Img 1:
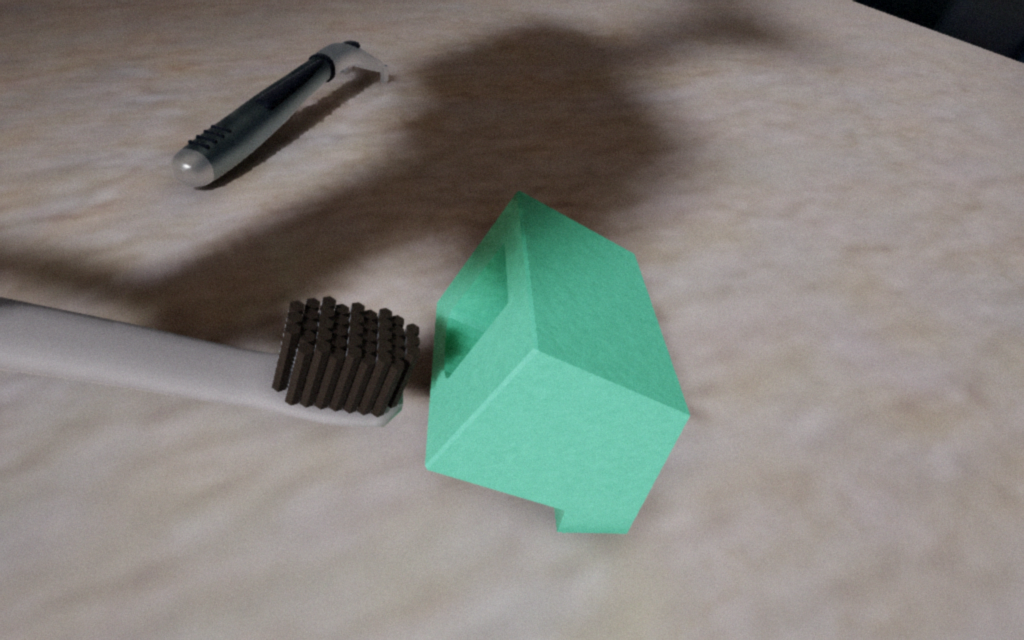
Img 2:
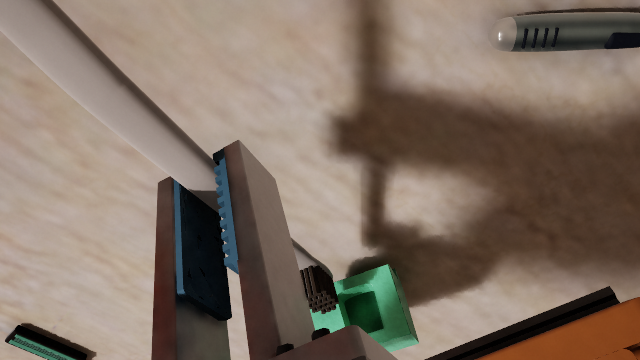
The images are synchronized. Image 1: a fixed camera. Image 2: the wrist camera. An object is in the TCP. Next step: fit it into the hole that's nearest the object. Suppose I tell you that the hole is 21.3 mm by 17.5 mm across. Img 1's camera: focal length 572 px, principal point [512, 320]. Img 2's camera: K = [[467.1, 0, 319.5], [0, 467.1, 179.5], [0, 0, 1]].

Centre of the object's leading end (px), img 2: [327, 295]
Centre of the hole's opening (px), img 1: [473, 311]
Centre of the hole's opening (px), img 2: [359, 310]

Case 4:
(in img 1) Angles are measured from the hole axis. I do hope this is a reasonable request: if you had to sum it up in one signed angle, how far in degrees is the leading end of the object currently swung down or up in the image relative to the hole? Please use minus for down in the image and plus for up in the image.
+11°
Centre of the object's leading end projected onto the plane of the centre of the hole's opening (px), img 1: [448, 388]
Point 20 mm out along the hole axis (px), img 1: [366, 265]

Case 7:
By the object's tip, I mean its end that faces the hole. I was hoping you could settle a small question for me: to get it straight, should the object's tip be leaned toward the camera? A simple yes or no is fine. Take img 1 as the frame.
No
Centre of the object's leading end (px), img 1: [412, 375]
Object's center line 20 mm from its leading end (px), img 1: [284, 354]
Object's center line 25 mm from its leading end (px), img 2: [302, 273]
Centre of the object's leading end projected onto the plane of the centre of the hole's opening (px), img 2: [331, 299]
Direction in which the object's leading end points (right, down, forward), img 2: [0.42, 0.54, 0.73]

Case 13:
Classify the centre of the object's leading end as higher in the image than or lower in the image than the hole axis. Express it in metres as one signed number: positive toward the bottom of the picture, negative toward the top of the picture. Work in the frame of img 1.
+0.0139

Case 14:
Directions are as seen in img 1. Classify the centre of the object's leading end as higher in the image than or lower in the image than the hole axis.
Lower
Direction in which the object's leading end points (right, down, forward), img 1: [0.91, 0.20, 0.37]

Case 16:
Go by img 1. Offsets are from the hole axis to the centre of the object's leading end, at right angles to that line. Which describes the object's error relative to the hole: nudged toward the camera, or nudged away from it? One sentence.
It's nudged toward the camera.

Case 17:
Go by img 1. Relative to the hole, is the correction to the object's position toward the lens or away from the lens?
Away from the lens
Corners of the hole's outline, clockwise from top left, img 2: [335, 293], [371, 281], [385, 328], [347, 340]

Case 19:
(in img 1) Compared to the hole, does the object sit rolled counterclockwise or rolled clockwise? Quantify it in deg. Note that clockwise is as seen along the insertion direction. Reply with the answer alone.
2° counterclockwise

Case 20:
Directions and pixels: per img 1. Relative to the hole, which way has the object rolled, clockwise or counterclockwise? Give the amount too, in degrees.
2° counterclockwise
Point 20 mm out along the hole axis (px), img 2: [348, 300]
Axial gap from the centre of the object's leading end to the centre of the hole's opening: 0.0066 m
